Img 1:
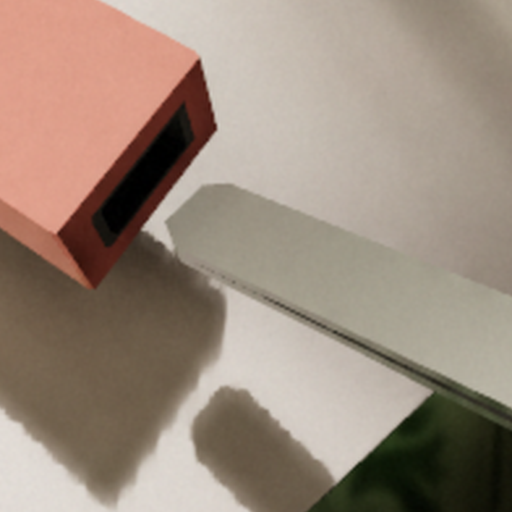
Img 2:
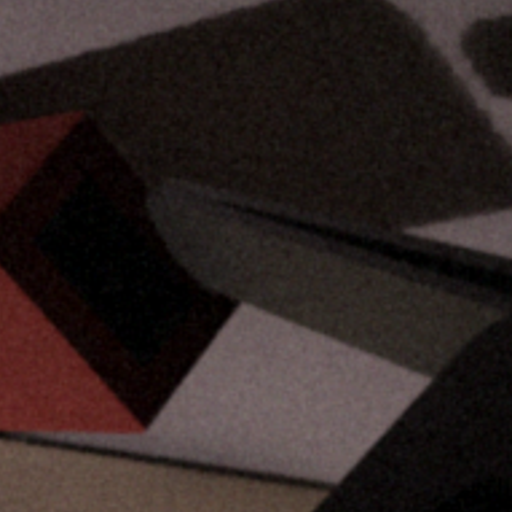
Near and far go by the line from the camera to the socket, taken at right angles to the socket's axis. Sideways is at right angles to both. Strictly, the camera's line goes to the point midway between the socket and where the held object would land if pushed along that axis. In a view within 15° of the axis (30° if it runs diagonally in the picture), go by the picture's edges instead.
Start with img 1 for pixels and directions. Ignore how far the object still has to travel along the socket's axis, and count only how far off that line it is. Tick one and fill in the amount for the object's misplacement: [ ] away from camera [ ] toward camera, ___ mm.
Away from camera, 4 mm
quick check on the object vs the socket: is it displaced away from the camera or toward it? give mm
away from the camera, 4 mm
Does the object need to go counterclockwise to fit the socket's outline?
Yes
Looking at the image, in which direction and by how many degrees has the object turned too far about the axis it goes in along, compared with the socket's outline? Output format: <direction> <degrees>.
clockwise 9
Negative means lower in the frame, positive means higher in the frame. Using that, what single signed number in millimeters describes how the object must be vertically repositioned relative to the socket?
+1 mm
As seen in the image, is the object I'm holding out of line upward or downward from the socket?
downward
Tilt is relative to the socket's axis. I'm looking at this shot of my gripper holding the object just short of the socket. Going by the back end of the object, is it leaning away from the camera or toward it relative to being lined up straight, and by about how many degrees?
Toward the camera, 16°
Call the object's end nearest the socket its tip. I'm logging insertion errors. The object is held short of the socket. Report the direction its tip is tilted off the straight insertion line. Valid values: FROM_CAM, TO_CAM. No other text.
FROM_CAM
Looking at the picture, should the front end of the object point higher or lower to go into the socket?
higher
